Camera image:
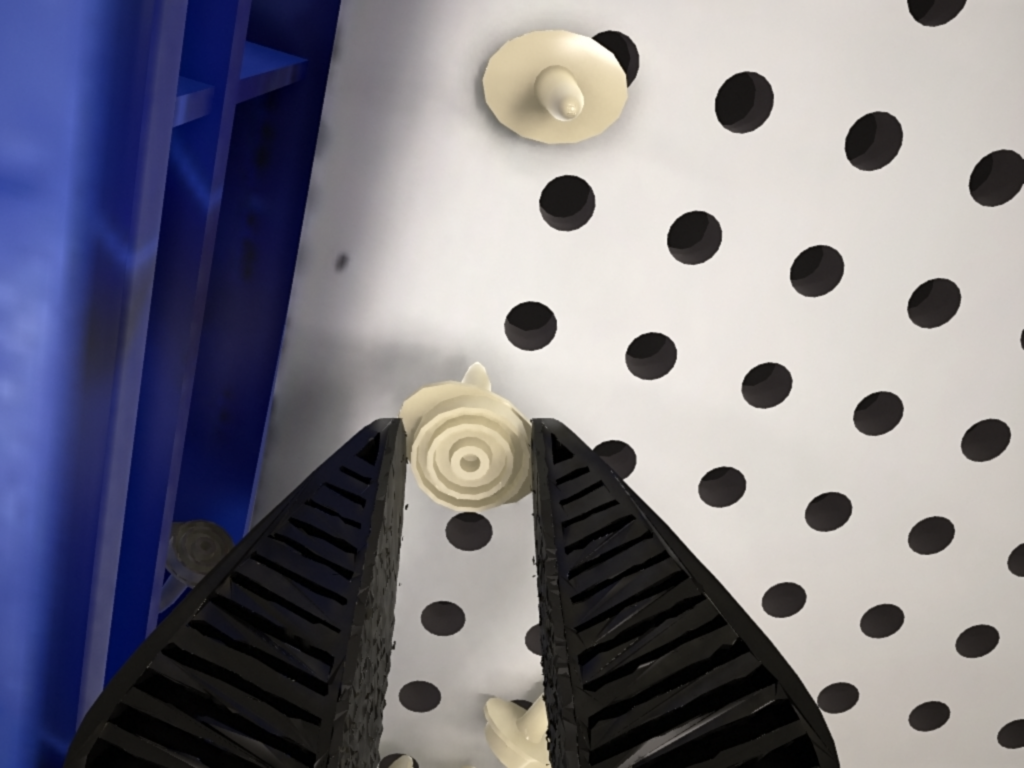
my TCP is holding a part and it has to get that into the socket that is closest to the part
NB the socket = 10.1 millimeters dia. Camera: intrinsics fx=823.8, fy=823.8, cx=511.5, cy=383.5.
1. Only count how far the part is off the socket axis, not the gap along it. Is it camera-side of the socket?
No.
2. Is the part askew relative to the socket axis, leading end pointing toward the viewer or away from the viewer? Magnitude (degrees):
1° away
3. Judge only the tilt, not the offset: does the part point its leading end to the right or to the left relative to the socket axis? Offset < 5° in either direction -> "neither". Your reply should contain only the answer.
neither
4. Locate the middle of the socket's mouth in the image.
[530, 326]
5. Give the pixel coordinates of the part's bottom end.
[477, 361]
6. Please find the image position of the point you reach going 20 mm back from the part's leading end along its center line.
[474, 407]
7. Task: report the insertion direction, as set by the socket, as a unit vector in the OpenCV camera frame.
[-0.02, -0.42, 0.91]
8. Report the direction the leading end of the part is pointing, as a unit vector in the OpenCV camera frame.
[-0.01, -0.40, 0.92]
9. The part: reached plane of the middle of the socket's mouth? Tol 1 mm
no
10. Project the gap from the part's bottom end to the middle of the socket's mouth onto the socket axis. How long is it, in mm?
9.0 mm
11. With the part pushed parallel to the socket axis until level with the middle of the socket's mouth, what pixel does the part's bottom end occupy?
[478, 343]
